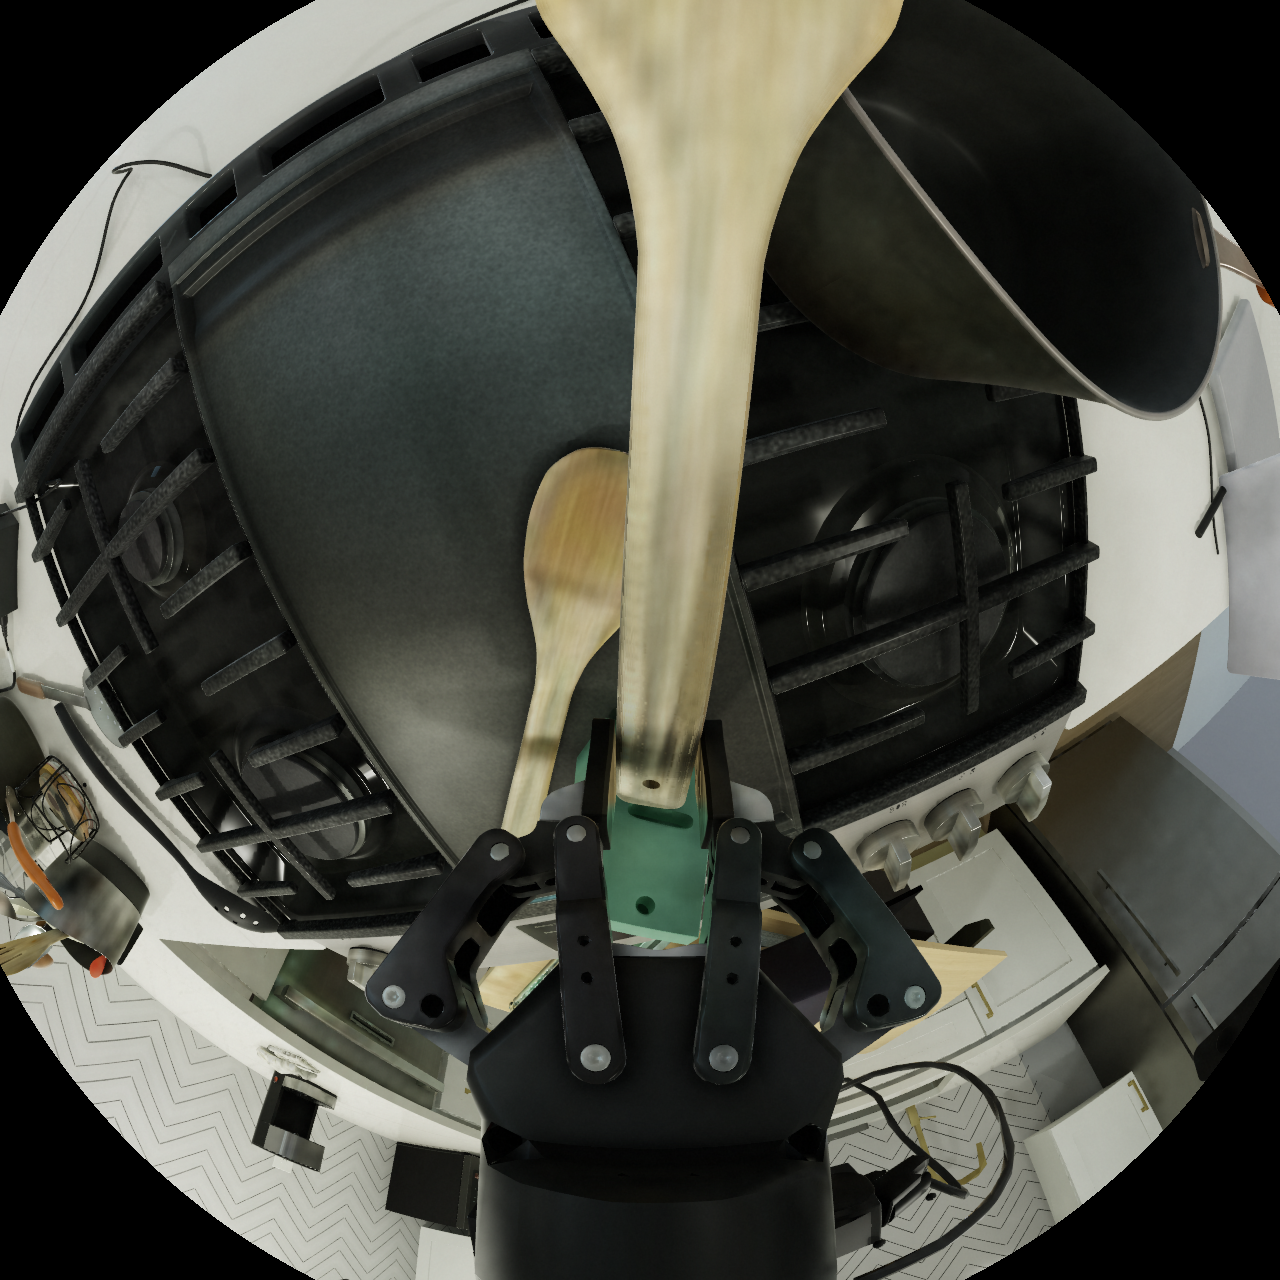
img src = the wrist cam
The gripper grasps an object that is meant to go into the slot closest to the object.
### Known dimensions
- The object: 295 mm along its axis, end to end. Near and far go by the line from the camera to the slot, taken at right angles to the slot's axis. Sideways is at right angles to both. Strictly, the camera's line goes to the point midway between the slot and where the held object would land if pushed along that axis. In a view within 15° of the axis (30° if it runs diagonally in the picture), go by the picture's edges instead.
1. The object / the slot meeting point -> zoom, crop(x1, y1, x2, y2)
crop(580, 600, 830, 850)
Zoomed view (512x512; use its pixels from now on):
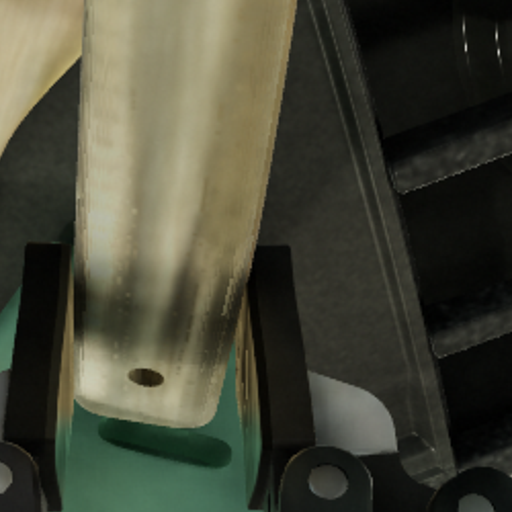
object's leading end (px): (143, 409)
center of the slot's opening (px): (165, 442)
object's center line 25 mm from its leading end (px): (149, 348)
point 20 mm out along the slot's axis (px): (191, 396)
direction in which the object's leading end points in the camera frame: [-0.02, 0.68, 0.73]
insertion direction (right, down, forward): [-0.21, 0.70, 0.68]
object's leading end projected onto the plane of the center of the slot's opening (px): (129, 436)

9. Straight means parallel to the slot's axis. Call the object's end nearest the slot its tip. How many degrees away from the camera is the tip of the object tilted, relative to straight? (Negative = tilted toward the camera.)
8°

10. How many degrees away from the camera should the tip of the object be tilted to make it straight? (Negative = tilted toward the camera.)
-8°
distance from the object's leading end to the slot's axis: 7.4 mm
